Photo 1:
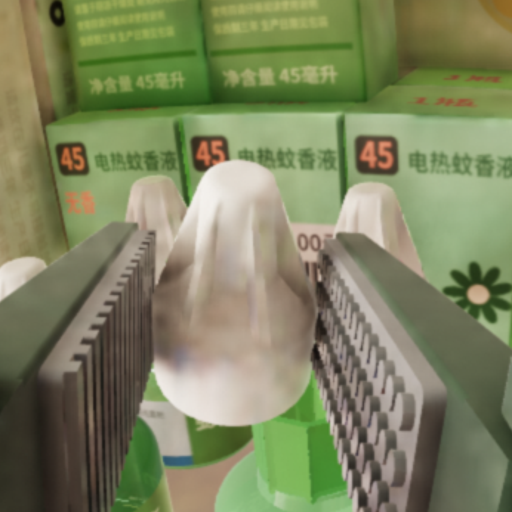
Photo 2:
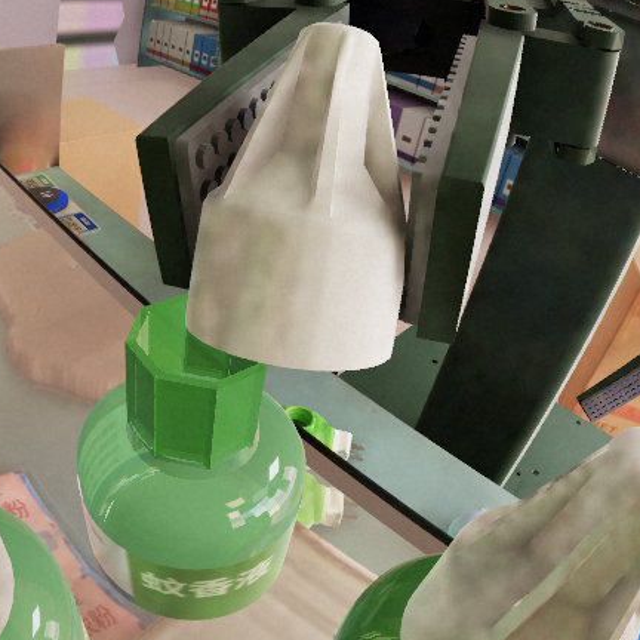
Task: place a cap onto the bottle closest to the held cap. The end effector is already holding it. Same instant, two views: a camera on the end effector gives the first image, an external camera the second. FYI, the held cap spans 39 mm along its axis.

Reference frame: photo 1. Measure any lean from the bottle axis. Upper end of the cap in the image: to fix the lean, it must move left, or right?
left
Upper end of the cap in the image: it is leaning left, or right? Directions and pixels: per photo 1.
right
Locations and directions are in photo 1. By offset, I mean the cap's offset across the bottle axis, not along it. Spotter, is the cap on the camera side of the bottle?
No
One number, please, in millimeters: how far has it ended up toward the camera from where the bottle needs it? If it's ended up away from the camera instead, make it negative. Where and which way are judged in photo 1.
-1 mm
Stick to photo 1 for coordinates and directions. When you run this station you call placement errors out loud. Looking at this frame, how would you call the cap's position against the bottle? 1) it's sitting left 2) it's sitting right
1
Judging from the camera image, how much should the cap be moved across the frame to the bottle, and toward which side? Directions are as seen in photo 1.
13 mm toward the right
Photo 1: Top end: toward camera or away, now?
toward
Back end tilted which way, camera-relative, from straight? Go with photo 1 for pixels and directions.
Toward the camera.
